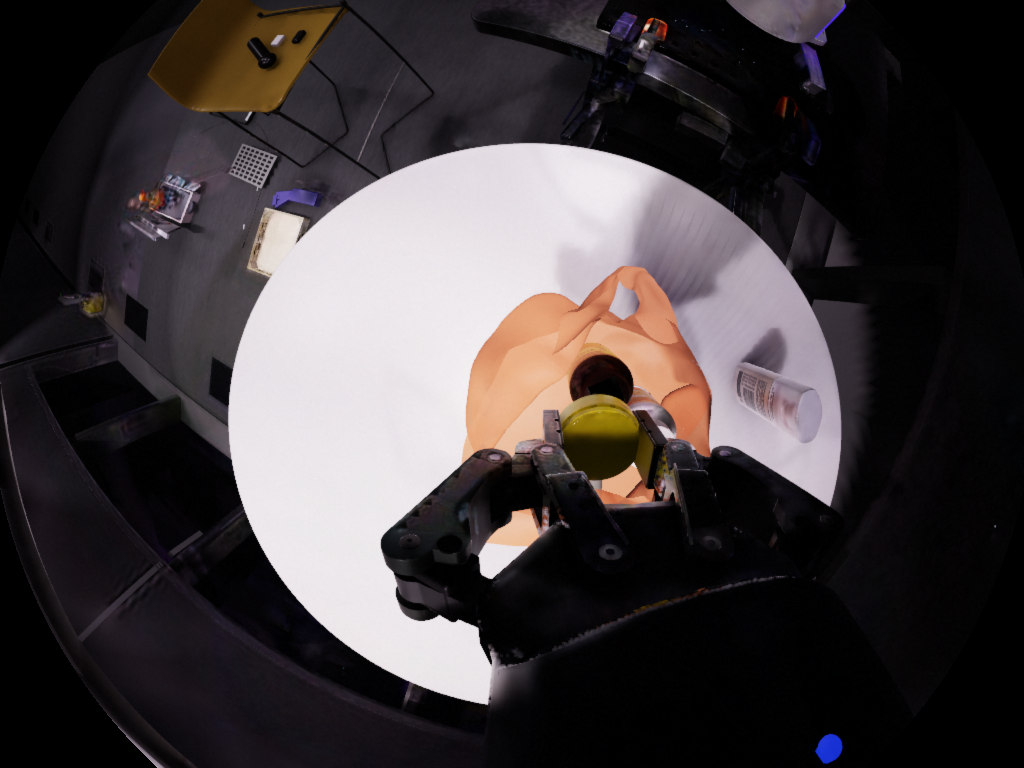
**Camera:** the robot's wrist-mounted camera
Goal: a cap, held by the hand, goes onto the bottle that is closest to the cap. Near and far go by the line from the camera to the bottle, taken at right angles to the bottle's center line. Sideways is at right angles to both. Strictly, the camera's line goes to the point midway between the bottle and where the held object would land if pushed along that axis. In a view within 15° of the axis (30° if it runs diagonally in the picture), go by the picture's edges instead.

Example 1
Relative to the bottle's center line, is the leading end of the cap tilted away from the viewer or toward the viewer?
Toward

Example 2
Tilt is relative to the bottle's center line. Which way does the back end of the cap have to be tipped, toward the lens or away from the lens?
Toward the lens

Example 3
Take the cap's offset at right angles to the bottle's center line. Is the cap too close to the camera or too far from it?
Too close

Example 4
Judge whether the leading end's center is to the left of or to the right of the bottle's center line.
Left

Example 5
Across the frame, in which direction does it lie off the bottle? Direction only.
left

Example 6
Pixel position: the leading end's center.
(595, 431)

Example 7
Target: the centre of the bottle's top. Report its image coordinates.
(607, 396)

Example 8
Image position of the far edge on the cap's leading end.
(609, 460)

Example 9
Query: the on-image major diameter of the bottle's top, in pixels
46 px

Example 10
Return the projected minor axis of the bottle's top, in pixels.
43 px

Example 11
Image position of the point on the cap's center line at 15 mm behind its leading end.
(600, 449)

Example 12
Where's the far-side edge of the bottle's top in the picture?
(615, 416)

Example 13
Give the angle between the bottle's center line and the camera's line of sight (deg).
17.4 degrees

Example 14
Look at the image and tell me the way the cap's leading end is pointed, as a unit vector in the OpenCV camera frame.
[0.05, -0.43, 0.90]

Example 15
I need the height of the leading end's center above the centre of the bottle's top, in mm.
77 mm

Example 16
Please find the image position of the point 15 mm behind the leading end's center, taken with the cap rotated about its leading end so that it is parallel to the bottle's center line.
(599, 443)

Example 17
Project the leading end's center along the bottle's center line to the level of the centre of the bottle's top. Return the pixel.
(582, 391)
